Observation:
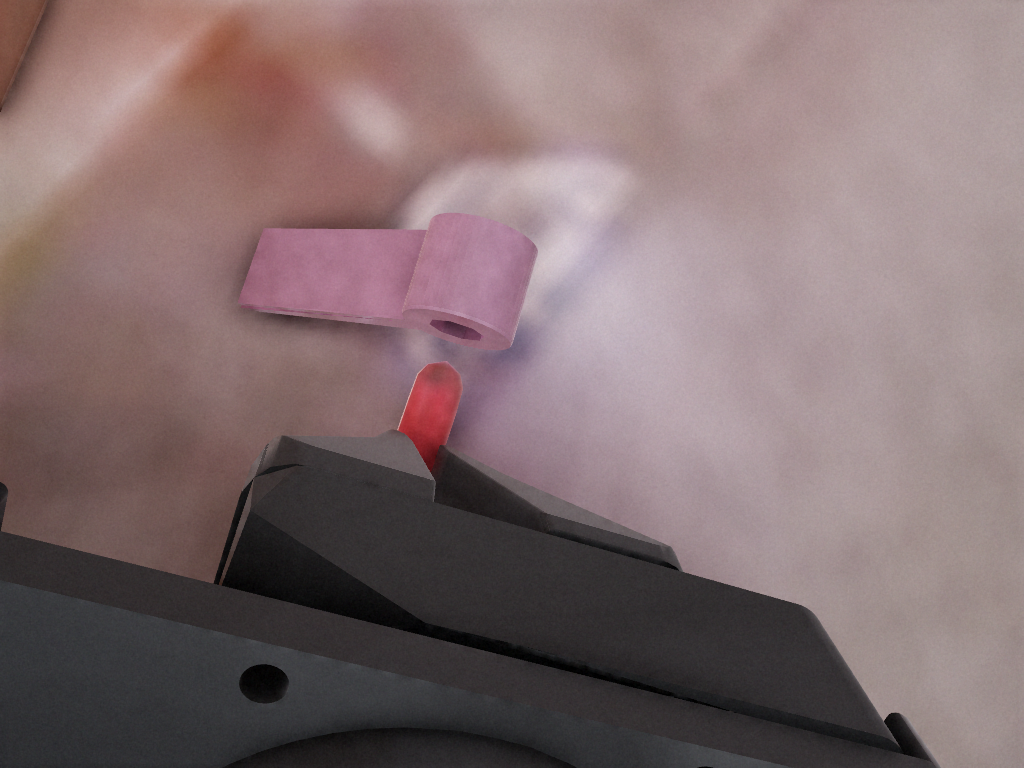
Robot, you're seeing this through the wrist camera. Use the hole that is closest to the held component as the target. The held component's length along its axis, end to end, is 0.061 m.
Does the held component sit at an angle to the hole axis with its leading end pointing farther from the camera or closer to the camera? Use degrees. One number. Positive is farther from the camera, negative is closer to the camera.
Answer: -15
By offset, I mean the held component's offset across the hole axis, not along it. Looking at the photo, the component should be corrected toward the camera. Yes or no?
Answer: Yes
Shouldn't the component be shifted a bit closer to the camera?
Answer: Yes
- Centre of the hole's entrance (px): [456, 330]
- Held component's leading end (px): [446, 360]
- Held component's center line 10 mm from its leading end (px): [430, 409]
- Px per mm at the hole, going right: 5.3
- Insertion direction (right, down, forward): [0.26, -0.94, 0.20]
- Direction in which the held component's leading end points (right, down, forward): [0.30, -0.95, -0.05]
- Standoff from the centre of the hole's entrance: 5.4 mm
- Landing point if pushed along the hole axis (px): [453, 334]
